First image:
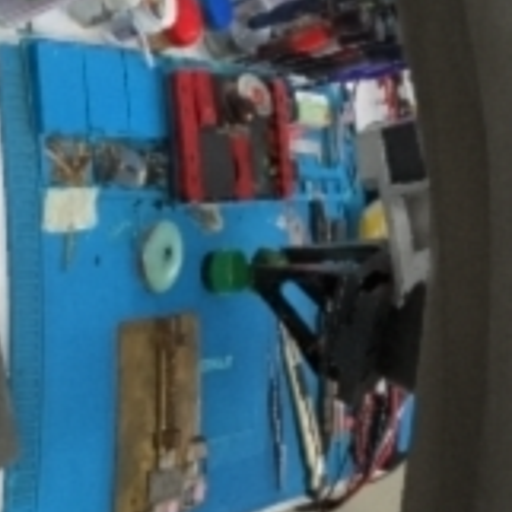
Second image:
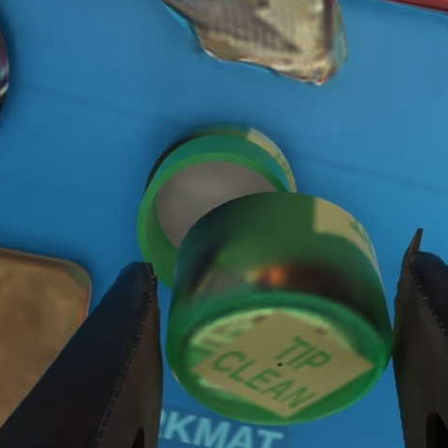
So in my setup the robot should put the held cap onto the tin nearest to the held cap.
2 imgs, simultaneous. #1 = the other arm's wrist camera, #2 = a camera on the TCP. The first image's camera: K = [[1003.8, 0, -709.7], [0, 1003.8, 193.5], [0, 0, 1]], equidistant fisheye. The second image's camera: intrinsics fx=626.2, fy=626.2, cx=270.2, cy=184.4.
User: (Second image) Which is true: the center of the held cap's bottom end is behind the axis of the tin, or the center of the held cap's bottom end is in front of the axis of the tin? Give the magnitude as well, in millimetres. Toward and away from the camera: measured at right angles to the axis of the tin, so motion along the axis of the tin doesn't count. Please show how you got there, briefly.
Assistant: The second image: leading end at (276, 271), tin at (217, 230)
The first image: leading end at (257, 270), tin at (238, 270)
Let g be the gap along the axis, d the offset away from the second image's camera, and s the offset to the right in the second image
s ≈ 9.0 mm
In the second image it looks 5.0 mm out along the axis: 0.35 g + 0.93 d - 0.12 s = 5.0
In the first image it looks 13.3 mm out along the axis: 0.83 g + 0.14 d + 0.54 s = 13.3
Solving: g = 9.7 mm, d = 2.9 mm
Answer: Behind, 2.9 mm
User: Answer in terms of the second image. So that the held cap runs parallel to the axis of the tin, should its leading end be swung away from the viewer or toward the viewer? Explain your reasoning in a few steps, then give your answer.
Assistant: Leading end at (276, 271)
10 mm back along its center line: (278, 322)
If it were straight, that would be at (279, 302)
The difference has a component of 22.4 px away from the viewer
At about 6.67 px/mm, that's 22.4 / 6.67 = 3.4 mm
Its back end leans asin(3.4 / 10) = 20° that way, so its leading end points toward the viewer
Answer: Away
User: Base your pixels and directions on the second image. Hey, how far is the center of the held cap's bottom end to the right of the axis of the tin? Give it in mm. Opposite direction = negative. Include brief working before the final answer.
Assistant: Leading end at (276, 271), tin at (217, 230)
Gap along the axis ≈ 9.6 mm
Pushed straight on, it lands at (273, 247)
Its miss has a component of 55.2 px to the right
Scale that way ≈ 6.13 px/mm
Offset = 55.2 / 6.13 = 9.0 mm
Answer: 9.0
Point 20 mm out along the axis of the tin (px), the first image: (263, 268)
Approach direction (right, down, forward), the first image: [-0.04, 0.11, 0.99]
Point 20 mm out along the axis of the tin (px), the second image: (211, 284)
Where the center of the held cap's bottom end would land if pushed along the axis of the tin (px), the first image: (246, 271)
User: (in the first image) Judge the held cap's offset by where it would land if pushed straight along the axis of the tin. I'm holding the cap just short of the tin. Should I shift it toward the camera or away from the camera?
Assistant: I should shift it toward the camera.
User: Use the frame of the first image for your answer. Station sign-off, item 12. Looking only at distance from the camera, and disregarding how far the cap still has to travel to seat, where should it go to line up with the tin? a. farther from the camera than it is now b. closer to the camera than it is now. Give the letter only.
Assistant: b
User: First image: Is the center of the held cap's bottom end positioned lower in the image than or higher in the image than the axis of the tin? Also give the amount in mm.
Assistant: Lower, 0.6 mm
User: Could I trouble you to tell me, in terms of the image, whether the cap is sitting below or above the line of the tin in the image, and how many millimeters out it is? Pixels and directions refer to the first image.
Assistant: Below, 0.6 mm
